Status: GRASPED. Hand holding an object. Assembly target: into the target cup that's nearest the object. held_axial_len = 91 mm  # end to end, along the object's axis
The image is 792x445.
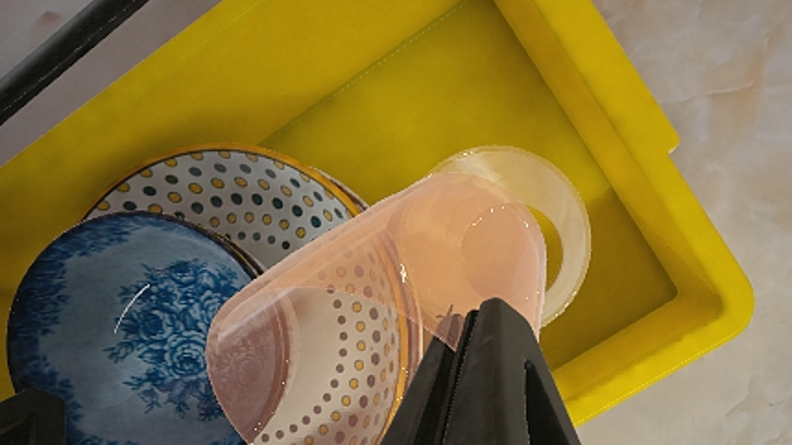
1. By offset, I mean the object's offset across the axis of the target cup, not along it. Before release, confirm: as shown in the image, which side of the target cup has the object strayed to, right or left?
Left
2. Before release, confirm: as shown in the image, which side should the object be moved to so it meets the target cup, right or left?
Right
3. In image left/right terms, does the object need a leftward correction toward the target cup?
No
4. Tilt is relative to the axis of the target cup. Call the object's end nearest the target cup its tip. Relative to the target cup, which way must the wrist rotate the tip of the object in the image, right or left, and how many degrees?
Left, 9 degrees
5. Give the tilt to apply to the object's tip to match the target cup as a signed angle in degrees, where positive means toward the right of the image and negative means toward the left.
-9°
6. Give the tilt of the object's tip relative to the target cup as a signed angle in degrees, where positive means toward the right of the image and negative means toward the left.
+9°
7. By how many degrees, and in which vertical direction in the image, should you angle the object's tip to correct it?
32° down
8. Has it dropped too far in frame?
Yes
